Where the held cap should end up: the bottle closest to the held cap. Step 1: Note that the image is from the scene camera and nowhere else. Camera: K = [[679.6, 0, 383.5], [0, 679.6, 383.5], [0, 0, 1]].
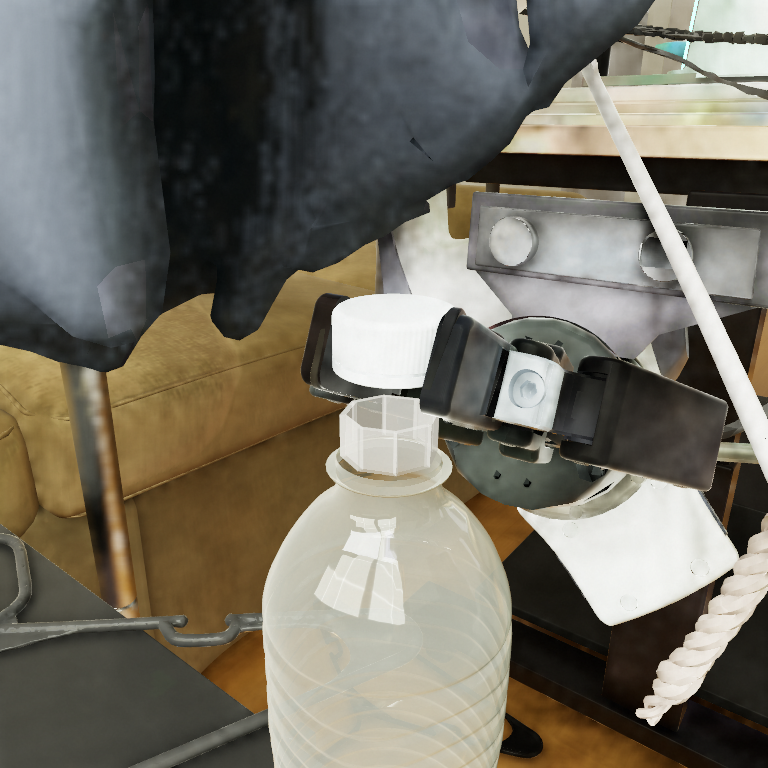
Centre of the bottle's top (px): x=389, y=412
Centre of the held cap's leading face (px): x=394, y=366
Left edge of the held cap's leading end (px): x=332, y=365
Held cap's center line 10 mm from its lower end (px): x=395, y=324
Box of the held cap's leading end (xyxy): [332, 347, 456, 389]
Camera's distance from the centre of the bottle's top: 15.9 cm
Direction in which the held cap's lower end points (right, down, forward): [-0.01, 0.93, 0.36]
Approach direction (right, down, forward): [-0.01, 0.94, 0.35]
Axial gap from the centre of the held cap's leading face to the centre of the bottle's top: 10.8 mm
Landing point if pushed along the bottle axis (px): x=394, y=409
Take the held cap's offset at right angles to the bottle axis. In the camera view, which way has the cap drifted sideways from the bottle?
To the right
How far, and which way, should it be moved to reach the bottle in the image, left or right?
1.0 mm left
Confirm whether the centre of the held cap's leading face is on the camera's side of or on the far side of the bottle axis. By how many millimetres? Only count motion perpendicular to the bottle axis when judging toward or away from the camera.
1.8 mm to the far side
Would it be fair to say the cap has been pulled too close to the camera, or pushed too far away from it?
pushed
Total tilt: 1 deg
